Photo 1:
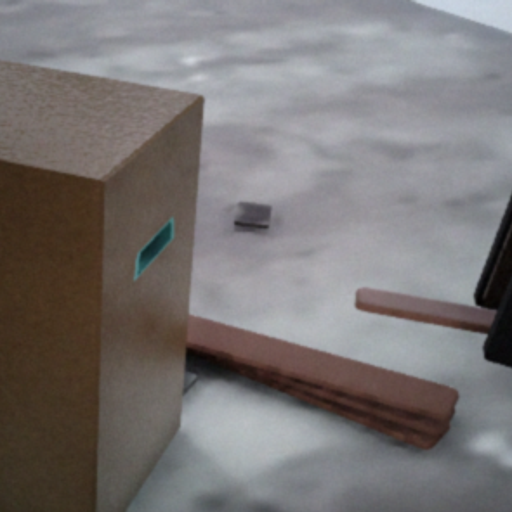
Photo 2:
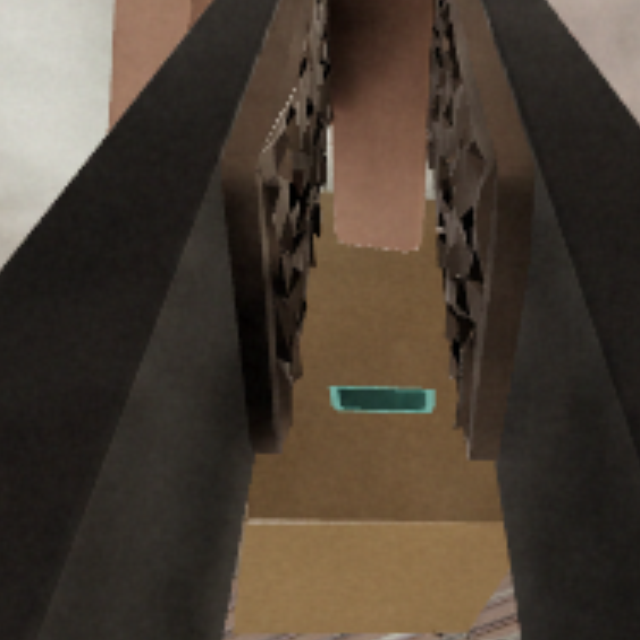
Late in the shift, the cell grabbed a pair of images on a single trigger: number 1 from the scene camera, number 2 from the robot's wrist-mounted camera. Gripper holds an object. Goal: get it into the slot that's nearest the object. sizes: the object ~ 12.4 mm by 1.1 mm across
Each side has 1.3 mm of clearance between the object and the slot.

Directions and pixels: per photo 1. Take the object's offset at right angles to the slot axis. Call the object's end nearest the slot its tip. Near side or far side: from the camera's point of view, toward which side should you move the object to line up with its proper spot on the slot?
Near side
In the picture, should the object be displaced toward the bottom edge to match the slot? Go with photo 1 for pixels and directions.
No
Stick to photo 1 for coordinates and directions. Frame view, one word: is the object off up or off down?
down
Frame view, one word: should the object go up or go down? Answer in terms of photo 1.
up
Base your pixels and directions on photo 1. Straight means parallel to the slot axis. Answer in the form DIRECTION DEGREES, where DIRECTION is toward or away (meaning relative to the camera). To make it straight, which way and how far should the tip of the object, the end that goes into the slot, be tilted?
away 9
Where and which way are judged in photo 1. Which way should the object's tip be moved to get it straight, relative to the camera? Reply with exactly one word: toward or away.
away
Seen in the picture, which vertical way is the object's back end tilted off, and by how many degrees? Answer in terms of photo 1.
Up, 2°
